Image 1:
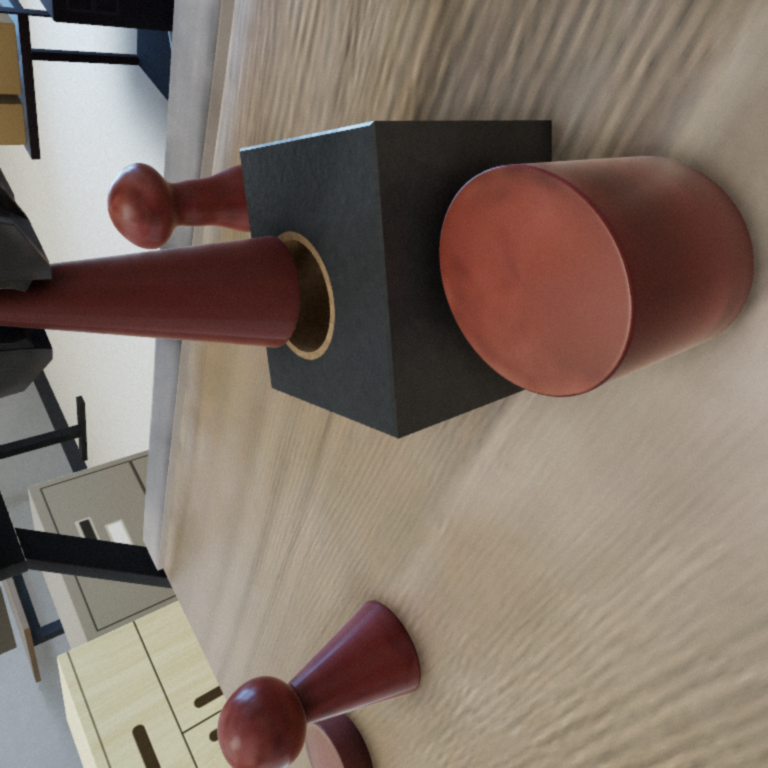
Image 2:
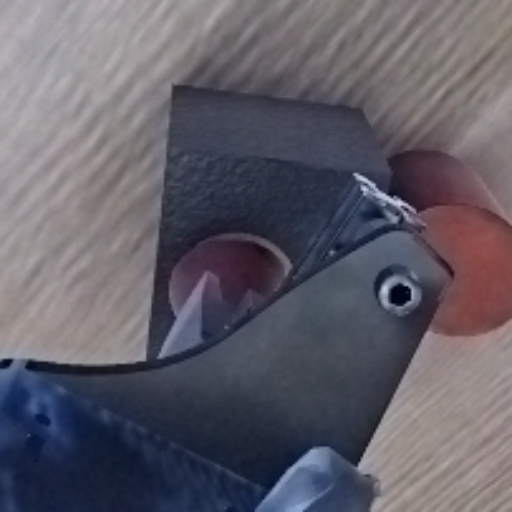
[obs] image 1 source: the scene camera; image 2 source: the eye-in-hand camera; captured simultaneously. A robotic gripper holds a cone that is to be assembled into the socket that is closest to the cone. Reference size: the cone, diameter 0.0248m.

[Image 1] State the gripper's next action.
Swing the cone's tail end 8.0° down in the image, pivoting on its leading end. Shift the cone 2 mm down in the image and 3 mm towards the camera. Then guide it straight in.
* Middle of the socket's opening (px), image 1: [297, 297]
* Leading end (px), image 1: [273, 292]
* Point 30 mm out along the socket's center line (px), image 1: [168, 321]
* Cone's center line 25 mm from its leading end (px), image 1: [162, 294]
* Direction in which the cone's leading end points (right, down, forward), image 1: [0.79, -0.11, 0.61]
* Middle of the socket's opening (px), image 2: [235, 288]
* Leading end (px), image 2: [222, 290]
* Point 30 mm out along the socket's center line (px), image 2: [240, 353]
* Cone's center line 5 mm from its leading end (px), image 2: [223, 297]
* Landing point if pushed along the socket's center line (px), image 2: [222, 281]
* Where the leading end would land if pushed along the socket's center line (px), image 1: [289, 289]
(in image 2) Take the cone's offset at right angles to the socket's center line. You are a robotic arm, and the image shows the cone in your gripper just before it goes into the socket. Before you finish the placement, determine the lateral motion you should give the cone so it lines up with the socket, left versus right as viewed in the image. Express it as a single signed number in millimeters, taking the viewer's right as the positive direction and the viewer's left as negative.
+3 mm
